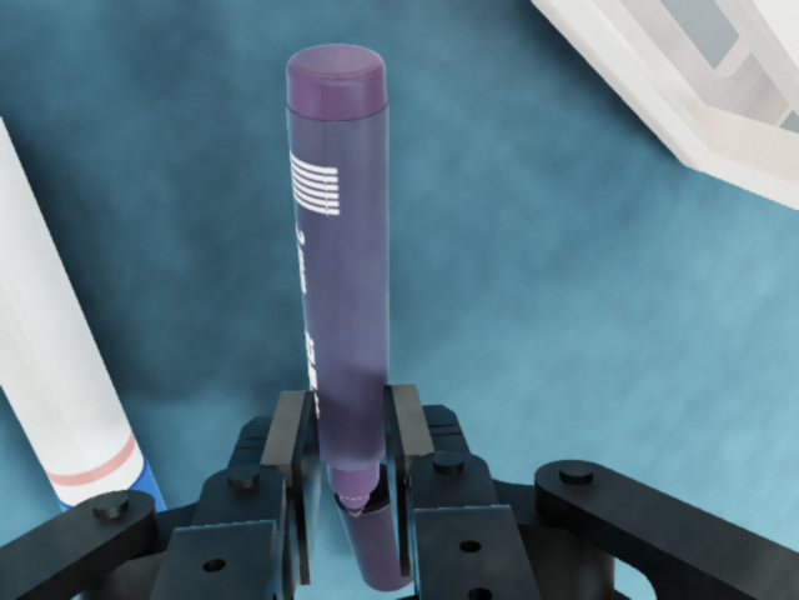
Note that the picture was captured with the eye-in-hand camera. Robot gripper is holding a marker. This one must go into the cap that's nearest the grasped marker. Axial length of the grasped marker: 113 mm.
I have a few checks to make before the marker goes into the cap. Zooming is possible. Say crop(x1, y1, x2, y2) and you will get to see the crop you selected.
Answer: crop(240, 400, 420, 580)
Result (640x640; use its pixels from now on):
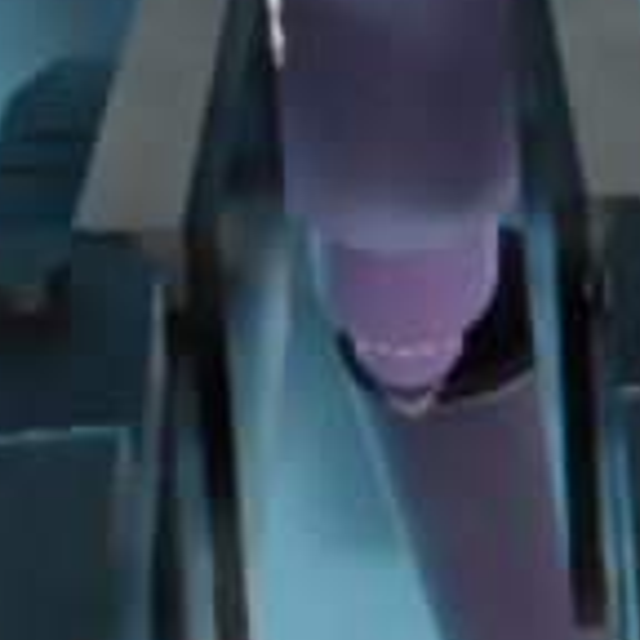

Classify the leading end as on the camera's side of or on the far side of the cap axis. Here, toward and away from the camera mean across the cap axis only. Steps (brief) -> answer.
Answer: Leading end at [411, 406], cap at [454, 309]
Gap along the axis ≈ 0.8 mm
Pushed straight in, it lands at [414, 414]
Its miss has a component of 86.8 px towards the camera
Scale that way ≈ 10.44 px/mm
Offset = 86.8 / 10.44 = 8.3 mm
Final answer: Camera's side

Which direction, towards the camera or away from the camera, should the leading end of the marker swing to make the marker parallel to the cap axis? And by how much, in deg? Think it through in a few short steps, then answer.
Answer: If it were straight, the marker would be seen about 44° from end-on
It's seen about 37° from end-on
Its back end leans 44 - 37 = 7° towards the camera, so its leading end points away from the camera
Final answer: Towards, 7 degrees

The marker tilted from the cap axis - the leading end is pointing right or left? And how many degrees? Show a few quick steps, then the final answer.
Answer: Leading end at [411, 406]
30 mm back along its center line: [398, 103]
If it were straight, that would be at [309, 85]
The difference has a component of 79.7 px right
At about 16.05 px/mm, that's 79.7 / 16.05 = 5.0 mm
Its back end leans asin(5.0 / 30) = 10° that way, so its leading end points left
Final answer: Left, 10 degrees

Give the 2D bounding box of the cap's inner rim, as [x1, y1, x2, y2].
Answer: [368, 244, 540, 378]

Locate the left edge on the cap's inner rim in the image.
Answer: [370, 338]

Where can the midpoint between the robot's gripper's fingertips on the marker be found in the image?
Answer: [396, 161]

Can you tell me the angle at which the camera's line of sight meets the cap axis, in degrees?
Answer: 45 degrees

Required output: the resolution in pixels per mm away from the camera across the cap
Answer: 10.1

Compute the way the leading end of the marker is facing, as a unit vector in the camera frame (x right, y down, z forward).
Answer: [-0.01, 0.80, 0.60]

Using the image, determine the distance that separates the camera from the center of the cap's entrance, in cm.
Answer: 20.3 cm
